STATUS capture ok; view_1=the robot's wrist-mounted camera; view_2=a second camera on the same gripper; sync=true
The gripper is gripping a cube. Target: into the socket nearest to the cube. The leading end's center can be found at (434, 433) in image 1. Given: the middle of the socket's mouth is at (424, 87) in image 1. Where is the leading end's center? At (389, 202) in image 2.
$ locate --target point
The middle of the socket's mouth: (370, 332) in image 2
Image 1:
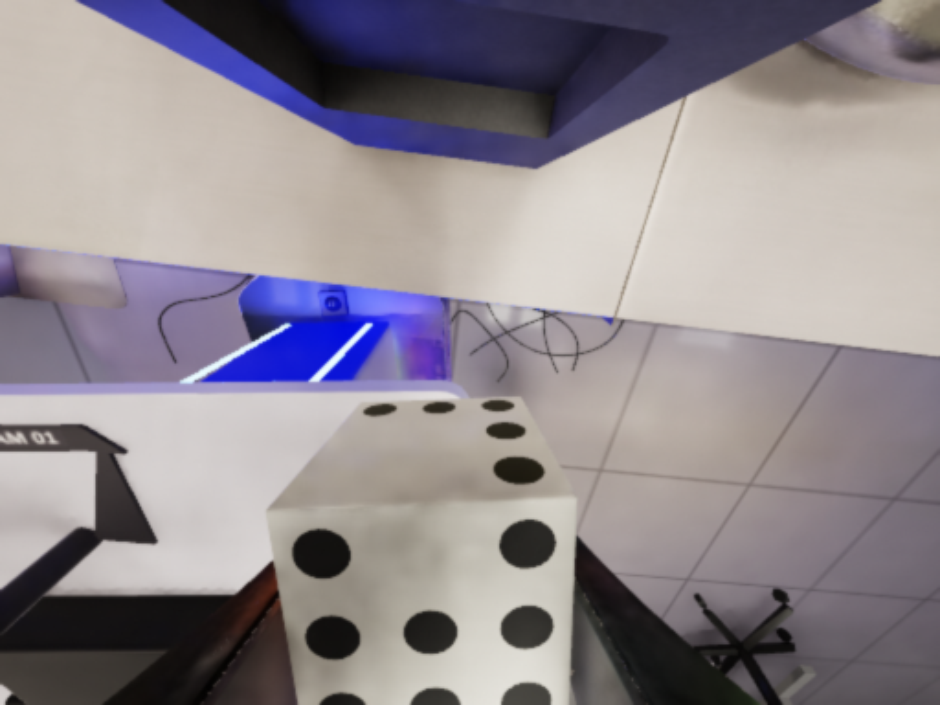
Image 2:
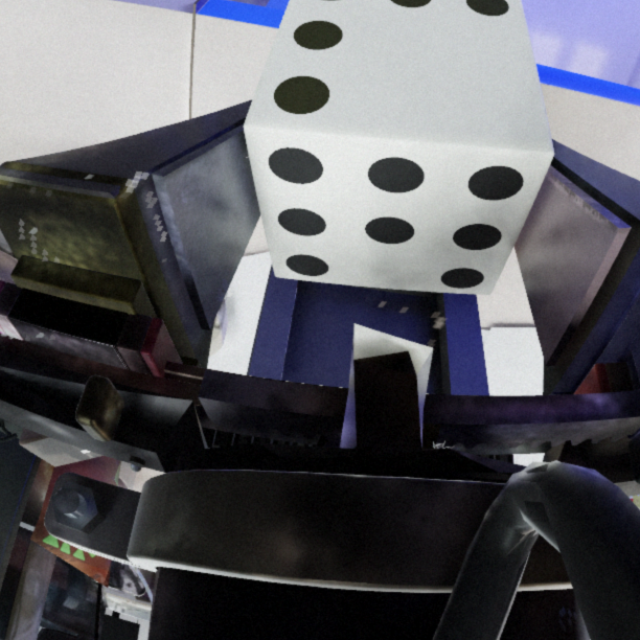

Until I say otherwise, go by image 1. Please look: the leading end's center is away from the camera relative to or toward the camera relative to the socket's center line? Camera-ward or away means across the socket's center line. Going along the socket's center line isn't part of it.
toward
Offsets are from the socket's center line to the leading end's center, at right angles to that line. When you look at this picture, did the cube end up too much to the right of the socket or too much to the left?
right
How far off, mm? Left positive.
-7.2 mm
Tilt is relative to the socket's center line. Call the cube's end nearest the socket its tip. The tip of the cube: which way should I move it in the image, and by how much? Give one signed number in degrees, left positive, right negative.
-7°
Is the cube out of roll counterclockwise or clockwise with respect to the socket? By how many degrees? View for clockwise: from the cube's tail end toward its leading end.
1 deg clockwise
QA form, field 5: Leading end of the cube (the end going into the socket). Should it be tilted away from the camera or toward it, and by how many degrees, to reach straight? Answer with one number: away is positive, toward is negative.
-14°
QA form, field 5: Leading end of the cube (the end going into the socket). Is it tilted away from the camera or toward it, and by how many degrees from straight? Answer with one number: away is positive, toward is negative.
14°
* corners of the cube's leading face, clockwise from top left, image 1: (359, 400), (521, 394), (579, 495), (261, 509)
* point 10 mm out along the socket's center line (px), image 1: (421, 147)
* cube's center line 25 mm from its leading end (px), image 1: (439, 515)
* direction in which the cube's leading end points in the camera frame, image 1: [-0.03, -0.98, -0.19]
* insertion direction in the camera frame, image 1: [0.11, -0.90, -0.42]
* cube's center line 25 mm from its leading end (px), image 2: (395, 145)
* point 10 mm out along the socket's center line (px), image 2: (374, 317)
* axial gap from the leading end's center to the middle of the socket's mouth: 76.3 mm
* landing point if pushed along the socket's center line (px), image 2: (349, 347)
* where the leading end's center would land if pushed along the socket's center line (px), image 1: (465, 77)
